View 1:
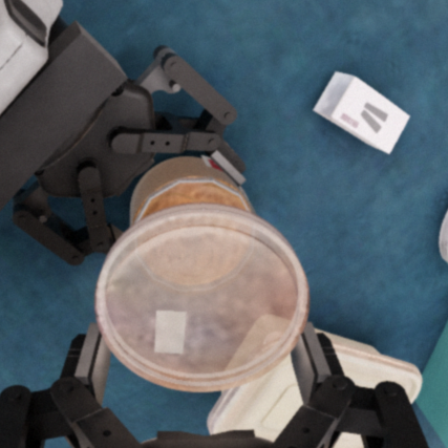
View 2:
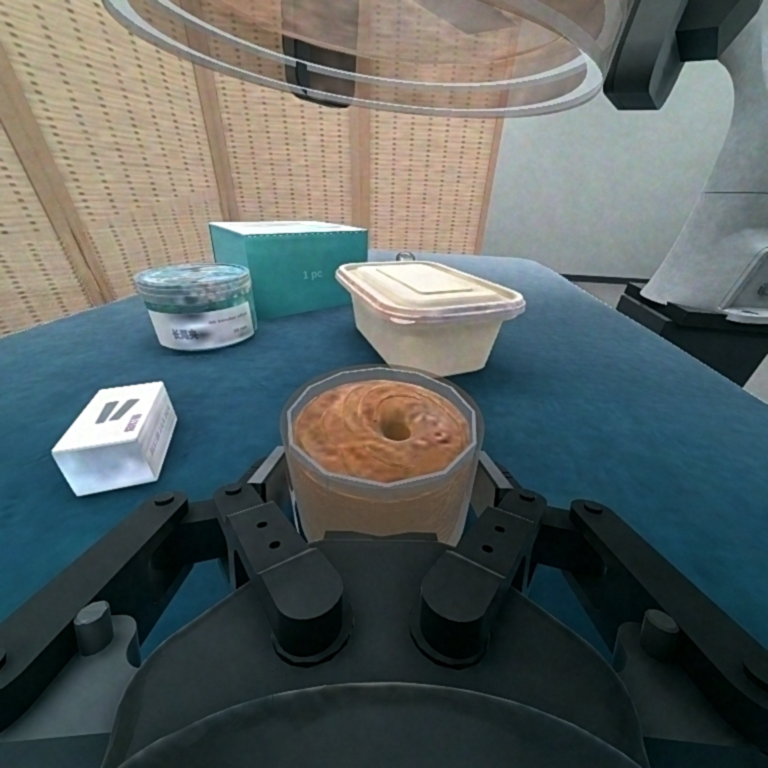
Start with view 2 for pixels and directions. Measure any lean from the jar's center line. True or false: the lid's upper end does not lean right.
false

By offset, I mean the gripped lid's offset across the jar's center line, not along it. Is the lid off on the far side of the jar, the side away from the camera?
No

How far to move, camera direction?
18.4 mm away from the camera.

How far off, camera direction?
18.4 mm too close to the camera.

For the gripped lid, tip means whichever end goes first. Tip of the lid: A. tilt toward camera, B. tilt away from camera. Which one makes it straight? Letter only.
A

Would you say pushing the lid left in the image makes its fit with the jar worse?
Yes

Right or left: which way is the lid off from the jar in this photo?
It's off to the left.

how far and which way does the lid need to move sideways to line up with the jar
5.2 mm right
